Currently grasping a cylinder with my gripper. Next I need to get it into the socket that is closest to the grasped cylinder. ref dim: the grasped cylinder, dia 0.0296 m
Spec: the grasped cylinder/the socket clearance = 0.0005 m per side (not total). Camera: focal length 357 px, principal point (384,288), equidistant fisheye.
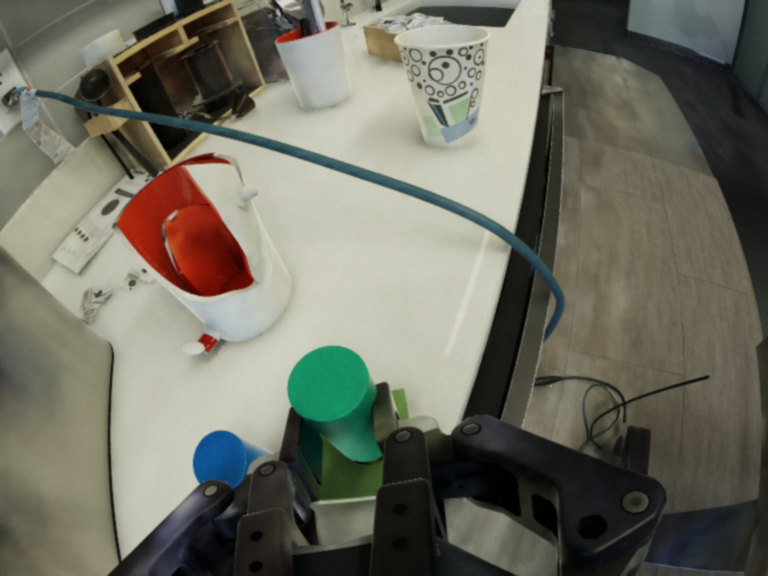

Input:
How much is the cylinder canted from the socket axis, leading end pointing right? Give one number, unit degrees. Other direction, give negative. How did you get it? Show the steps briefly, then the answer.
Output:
Leading end at (365,433)
50 mm back along its center line: (335,393)
If it were straight, that would be at (335,402)
The difference has a component of 1.5 px left
At about 2.62 px/mm, that's 1.5 / 2.62 = 0.6 mm
Its tail end leans asin(0.6 / 50) = 1° that way, so its leading end points right
=> 1

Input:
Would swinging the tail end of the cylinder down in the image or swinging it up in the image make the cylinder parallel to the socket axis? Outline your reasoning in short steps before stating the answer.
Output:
Leading end at (365,433)
50 mm back along its center line: (335,393)
If it were straight, that would be at (335,402)
The difference has a component of 9.0 px up in the image
At about 2.56 px/mm, that's 9.0 / 2.56 = 3.5 mm
Its tail end leans asin(3.5 / 50) = 4° that way, so its leading end points down in the image
=> Down

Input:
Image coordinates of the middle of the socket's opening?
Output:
(367,435)

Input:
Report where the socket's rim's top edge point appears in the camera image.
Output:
(368,407)

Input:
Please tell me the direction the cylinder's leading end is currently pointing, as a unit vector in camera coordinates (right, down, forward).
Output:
[0.18, 0.64, 0.75]

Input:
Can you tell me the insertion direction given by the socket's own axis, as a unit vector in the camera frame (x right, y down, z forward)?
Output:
[0.16, 0.58, 0.79]

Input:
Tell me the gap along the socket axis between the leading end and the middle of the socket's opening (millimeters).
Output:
6.0 mm

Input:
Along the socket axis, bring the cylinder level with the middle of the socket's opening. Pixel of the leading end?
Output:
(367,435)
